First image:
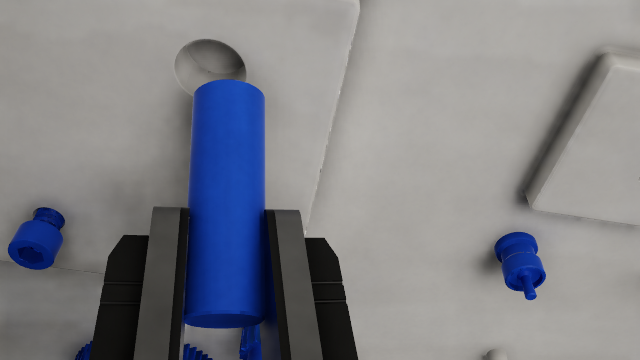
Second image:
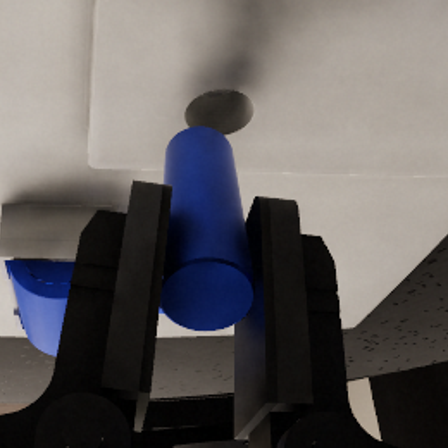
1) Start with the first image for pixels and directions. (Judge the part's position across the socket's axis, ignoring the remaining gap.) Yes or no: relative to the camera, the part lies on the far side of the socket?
No

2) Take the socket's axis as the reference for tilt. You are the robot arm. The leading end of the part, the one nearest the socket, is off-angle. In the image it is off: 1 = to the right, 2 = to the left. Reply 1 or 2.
2

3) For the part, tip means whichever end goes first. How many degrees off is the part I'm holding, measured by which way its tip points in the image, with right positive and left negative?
-11°

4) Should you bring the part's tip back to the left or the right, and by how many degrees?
The right, 11°

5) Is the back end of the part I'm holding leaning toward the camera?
No.

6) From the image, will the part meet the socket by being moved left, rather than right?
Yes
